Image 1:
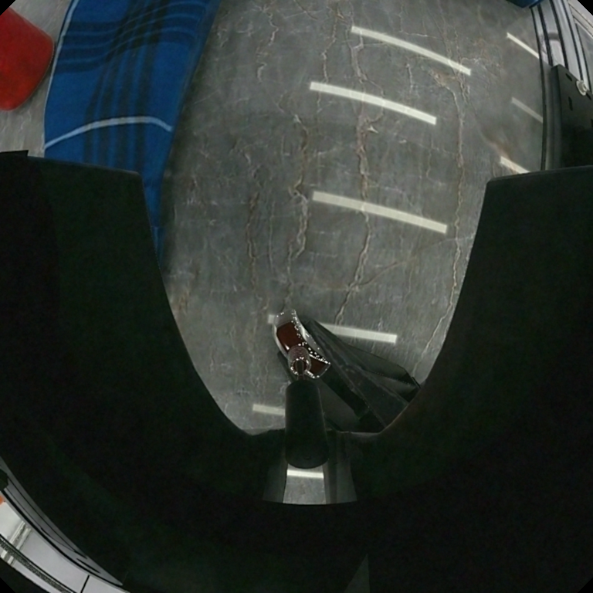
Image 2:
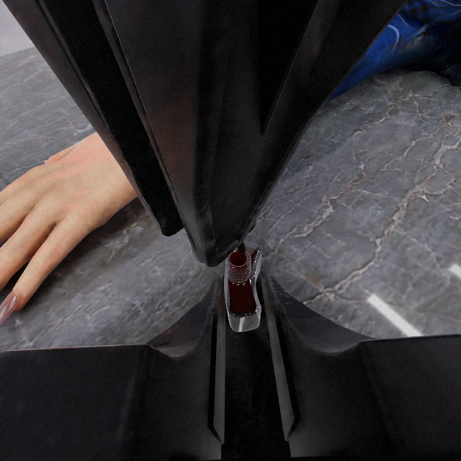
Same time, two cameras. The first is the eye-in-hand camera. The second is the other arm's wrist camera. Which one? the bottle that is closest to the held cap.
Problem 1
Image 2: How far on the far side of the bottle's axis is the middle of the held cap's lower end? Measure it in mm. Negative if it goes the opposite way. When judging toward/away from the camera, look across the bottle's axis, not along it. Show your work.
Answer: Image 2: leading end at [242, 251], bottle at [238, 258]
Image 1: leading end at [299, 362], bottle at [299, 366]
Let g be the gap along the axis, d the offset away from image 2's camera, and s the offset to the right in image 2
s ≈ 2.1 mm
In image 2 it looks 3.0 mm out along the axis: 0.52 g + 0.86 d - 0.01 s = 3.0
In image 1 it looks -1.9 mm out along the axis: 0.48 g - 0.63 d - 0.61 s = -1.9
Solving: g = 1.9 mm, d = 2.4 mm
Answer: 2.4
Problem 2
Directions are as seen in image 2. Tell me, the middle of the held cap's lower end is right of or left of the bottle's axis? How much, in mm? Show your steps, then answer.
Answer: Leading end at [242, 251], bottle at [238, 258]
Gap along the axis ≈ 1.9 mm
Pushed straight in, it lands at [242, 253]
Its miss has a component of 4.7 px right
Scale that way ≈ 2.23 px/mm
Offset = 4.7 / 2.23 = 2.1 mm
Answer: Right, 2.1 mm
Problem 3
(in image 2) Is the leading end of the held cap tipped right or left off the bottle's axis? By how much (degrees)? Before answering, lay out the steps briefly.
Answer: Leading end at [242, 251]
10 mm back along its center line: [240, 239]
If it were straight, that would be at [241, 238]
The difference has a component of 1.2 px left
At about 2.41 px/mm, that's 1.2 / 2.41 = 0.5 mm
Its back end leans asin(0.5 / 10) = 3° that way, so its leading end points right
Answer: Right, 3 degrees
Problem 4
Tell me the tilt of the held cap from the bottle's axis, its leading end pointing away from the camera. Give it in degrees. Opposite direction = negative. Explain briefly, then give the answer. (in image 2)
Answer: If it were straight, the held cap would be seen about 32° from end-on
It's seen about 28° from end-on
Its back end leans 32 - 28 = 4° towards the camera, so its leading end points away from the camera
Answer: 4
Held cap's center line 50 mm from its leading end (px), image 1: [305, 435]
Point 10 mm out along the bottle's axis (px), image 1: [300, 375]
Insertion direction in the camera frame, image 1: [-0.02, -0.25, 0.97]
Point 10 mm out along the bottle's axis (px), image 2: [236, 246]
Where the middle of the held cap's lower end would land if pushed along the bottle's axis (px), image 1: [299, 360]
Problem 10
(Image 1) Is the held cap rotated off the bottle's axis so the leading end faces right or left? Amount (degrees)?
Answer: Left, 1 degree
